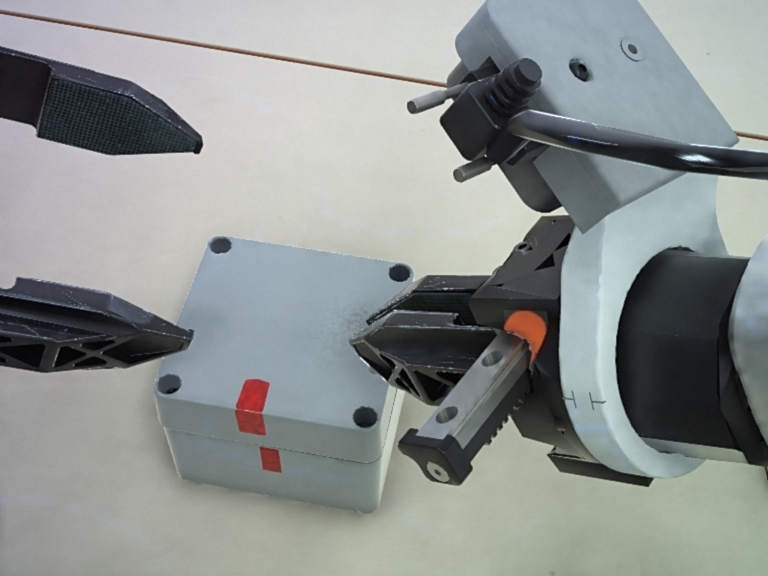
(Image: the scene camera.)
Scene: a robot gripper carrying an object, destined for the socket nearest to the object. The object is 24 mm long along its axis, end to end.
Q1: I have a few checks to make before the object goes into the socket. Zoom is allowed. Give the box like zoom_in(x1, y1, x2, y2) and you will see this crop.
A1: zoom_in(320, 350, 430, 460)
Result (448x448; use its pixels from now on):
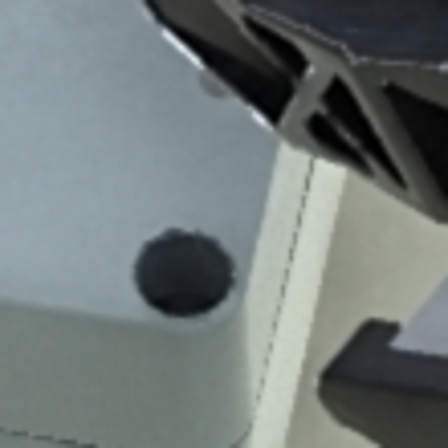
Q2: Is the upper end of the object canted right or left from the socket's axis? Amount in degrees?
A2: Can't tell exactly from this view: somewhere between 5° left and 29° right. I'd look again from closer, or from another side.
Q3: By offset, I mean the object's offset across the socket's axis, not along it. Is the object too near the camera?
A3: No
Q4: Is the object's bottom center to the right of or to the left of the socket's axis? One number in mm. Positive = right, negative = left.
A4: 3.1
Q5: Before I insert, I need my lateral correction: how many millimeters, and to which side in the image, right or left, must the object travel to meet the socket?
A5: 3.1 mm, left
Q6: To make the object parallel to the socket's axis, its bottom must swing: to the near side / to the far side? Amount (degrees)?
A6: Hard to tell from this view: somewhere between 30° to the near side and 4° to the far side. A closer look or another angle would help.
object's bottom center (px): [222, 82]
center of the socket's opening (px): [183, 272]
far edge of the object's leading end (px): [222, 59]
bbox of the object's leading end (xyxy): [196, 59, 248, 104]
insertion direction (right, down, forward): [-0.01, 0.63, 0.78]
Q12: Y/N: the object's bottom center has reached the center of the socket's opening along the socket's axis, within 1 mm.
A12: no
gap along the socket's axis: 16.3 mm
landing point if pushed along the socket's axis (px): [221, 195]
